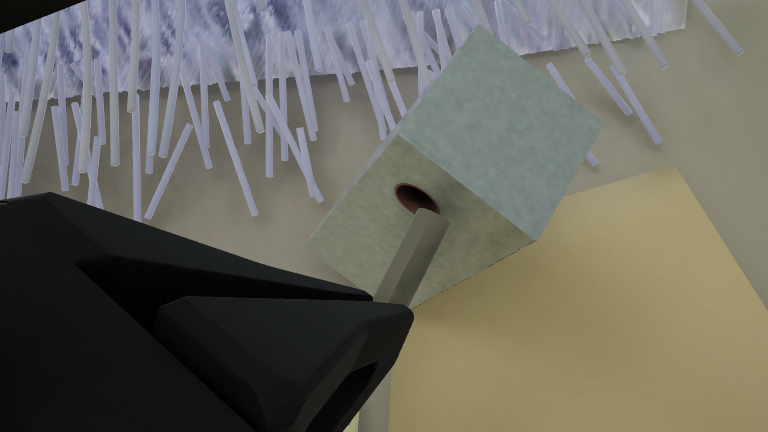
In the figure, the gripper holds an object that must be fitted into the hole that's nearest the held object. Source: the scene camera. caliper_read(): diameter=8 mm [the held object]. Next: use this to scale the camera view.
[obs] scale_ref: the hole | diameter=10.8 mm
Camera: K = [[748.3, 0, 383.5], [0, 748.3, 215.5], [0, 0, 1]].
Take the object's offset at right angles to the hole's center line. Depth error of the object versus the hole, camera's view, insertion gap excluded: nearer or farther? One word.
nearer
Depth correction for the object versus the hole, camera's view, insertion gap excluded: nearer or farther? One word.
farther
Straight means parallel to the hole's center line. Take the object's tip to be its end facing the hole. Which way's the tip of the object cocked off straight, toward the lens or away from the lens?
Toward
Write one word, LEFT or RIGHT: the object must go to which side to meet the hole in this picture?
LEFT
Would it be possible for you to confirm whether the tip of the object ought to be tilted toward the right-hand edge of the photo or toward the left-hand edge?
It ought to be tilted toward the right-hand edge.
